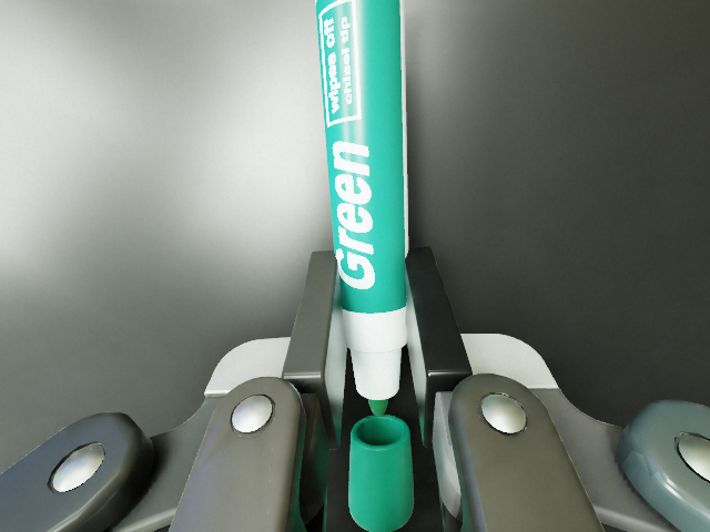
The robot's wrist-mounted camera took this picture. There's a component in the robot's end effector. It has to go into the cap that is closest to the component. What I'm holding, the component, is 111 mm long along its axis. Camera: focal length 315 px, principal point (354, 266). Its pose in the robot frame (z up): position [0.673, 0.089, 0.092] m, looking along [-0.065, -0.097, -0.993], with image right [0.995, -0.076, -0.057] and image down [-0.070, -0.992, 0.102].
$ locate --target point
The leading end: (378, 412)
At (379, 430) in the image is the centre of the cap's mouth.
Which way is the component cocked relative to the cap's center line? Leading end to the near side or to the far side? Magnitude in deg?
Far side, 5°
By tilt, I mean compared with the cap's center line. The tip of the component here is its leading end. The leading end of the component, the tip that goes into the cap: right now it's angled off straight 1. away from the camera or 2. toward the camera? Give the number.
1
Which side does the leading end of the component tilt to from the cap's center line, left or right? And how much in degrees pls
Left, 1°
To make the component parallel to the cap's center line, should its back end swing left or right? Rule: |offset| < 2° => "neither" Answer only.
neither
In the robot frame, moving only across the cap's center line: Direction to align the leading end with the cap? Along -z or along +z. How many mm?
-z, 3.0 mm
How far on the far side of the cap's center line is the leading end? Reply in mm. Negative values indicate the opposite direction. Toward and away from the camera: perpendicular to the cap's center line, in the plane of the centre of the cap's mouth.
-3.0
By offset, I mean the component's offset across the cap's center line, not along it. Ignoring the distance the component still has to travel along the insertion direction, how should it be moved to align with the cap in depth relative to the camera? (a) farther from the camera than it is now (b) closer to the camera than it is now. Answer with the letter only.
a
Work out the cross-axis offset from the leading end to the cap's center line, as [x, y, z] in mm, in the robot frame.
[-0.1, 0.0, -3.0]
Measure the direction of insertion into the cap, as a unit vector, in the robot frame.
[0.00, -1.00, 0.00]
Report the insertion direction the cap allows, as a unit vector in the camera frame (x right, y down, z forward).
[0.08, 0.99, 0.10]
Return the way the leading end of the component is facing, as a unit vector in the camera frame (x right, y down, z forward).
[0.06, 0.98, 0.19]
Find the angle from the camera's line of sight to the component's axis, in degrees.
54°
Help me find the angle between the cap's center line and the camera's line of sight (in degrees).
57°
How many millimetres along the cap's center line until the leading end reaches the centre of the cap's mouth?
7.0 mm
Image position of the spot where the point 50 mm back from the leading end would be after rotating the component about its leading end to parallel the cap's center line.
(365, 222)
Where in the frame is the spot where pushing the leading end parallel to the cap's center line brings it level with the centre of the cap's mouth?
(380, 437)
